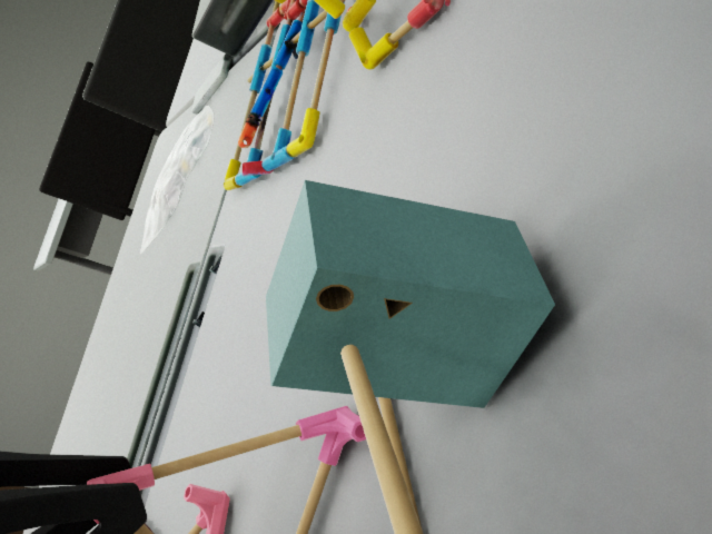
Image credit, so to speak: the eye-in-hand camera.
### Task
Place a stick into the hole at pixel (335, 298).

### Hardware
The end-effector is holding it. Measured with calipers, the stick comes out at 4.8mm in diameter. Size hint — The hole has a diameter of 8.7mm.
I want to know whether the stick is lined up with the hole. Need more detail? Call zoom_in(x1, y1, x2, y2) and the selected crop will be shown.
zoom_in(230, 260, 440, 470)
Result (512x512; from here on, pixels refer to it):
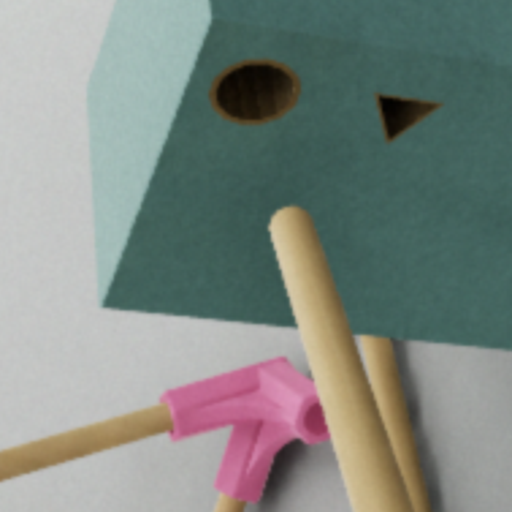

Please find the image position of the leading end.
(290, 224)

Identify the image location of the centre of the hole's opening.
(255, 92)

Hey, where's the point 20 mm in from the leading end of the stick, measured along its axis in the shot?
(321, 320)

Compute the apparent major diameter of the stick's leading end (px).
44

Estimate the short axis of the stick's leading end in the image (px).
38

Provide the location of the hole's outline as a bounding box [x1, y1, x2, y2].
[215, 63, 294, 119]

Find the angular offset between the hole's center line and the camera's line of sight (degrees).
44.6

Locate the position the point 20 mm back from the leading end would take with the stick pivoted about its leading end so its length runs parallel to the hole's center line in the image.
(316, 376)

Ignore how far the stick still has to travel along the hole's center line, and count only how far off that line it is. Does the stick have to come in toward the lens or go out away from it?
in

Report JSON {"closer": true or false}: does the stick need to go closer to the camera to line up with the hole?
{"closer": true}

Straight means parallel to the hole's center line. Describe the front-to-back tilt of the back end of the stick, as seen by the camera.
Leaning toward the camera

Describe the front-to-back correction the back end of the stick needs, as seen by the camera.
Leaning away from the camera

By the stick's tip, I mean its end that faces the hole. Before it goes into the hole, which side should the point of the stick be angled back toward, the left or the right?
It should be angled back toward the right.

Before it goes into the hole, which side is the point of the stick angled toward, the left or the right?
It's angled toward the left.

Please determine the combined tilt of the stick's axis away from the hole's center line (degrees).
20.8

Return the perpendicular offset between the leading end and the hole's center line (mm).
8
